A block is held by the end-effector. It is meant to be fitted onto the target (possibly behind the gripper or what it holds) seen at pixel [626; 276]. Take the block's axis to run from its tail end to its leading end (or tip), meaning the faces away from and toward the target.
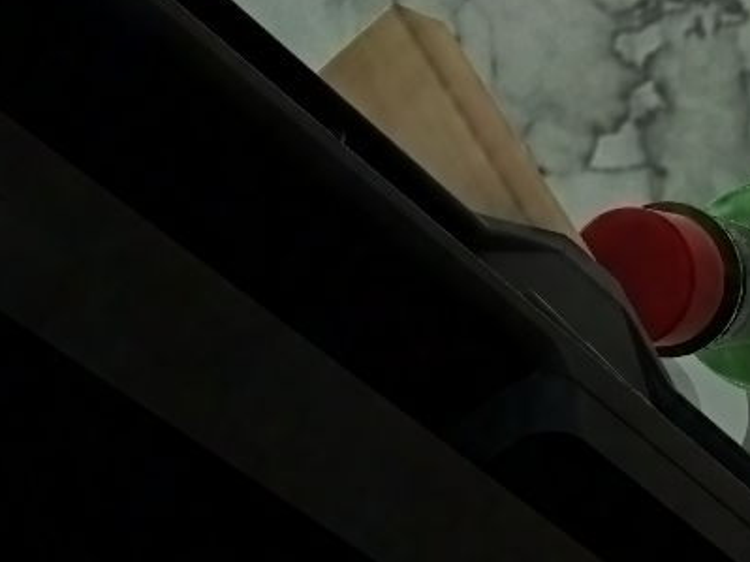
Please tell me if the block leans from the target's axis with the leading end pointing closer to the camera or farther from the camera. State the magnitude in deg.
1° farther
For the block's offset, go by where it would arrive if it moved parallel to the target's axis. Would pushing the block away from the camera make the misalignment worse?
Yes
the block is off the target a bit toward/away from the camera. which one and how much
away, 7.8 mm
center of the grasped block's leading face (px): (508, 272)
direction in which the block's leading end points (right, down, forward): [0.45, 0.05, 0.89]
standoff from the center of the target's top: 26.0 mm
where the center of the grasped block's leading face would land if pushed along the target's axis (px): (581, 277)
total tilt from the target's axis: 1°
